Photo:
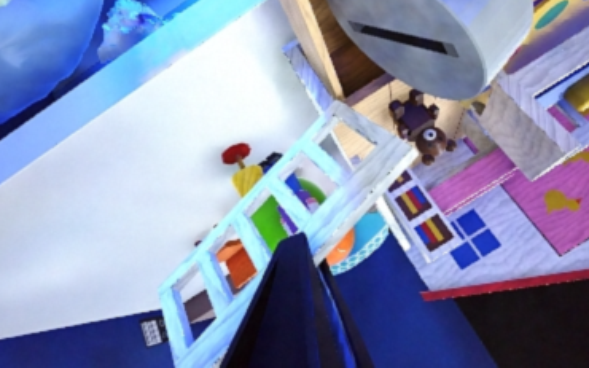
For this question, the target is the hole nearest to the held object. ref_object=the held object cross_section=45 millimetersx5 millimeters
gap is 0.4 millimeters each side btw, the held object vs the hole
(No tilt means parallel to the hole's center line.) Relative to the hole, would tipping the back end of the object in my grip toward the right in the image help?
Yes
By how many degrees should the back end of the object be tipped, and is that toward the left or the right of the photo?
2.6°, toward the right.
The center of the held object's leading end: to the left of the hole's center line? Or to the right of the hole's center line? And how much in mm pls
Right, 14.4 mm
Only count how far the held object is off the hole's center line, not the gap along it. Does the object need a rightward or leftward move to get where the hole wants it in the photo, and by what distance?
Leftward, 14.4 mm
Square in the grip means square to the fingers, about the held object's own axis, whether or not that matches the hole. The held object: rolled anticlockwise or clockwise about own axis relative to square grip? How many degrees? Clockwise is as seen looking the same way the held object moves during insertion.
Anticlockwise, 1.8°
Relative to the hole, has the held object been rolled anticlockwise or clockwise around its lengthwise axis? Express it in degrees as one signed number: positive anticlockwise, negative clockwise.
1.3
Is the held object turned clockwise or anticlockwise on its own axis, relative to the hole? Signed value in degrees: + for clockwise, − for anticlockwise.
-1.3
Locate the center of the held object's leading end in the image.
[372, 123]
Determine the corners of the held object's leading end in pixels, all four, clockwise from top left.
[336, 98], [413, 146], [419, 154], [342, 105]
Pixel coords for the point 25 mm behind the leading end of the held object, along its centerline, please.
[326, 173]
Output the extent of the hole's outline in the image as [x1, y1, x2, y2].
[354, 22, 447, 54]
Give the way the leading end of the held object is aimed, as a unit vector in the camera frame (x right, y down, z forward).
[0.69, -0.72, 0.07]
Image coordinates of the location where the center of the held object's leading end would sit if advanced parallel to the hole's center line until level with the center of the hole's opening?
[425, 61]
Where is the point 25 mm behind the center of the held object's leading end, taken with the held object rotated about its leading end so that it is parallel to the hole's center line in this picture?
[328, 175]
